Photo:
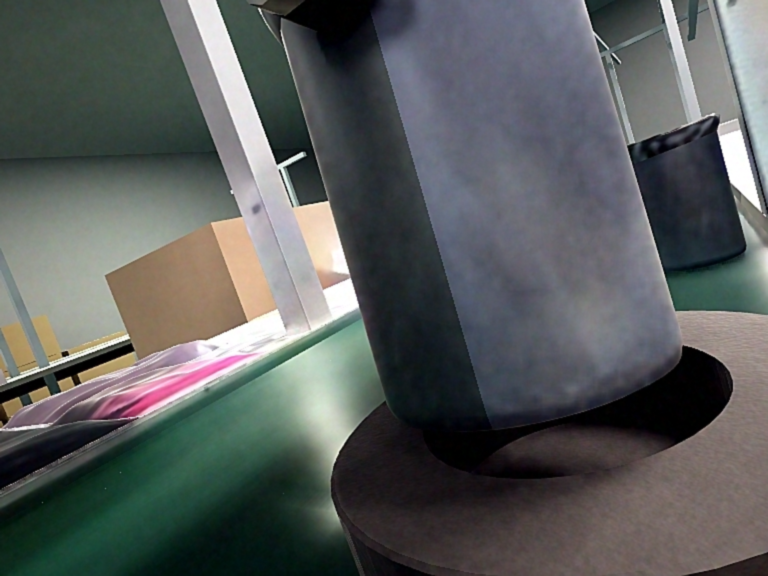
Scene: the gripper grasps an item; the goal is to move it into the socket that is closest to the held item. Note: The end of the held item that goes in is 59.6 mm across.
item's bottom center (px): (526, 381)
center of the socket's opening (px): (559, 394)
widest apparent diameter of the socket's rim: 313 px
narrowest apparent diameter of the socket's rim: 128 px
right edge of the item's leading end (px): (675, 349)
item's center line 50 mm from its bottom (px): (461, 156)
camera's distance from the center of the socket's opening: 11.3 cm
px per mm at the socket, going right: 4.8
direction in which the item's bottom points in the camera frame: [0.28, 0.96, -0.01]
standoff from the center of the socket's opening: 0.61 cm
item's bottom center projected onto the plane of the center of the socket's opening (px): (535, 408)
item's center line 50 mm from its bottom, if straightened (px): (454, 153)
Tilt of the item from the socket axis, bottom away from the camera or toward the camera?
toward
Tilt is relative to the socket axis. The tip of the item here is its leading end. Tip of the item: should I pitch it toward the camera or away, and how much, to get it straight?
Away, 6.7°
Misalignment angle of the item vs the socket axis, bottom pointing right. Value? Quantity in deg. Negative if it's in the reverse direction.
-1.2
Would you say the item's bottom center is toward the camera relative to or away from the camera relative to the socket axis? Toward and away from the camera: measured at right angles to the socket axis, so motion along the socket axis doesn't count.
toward
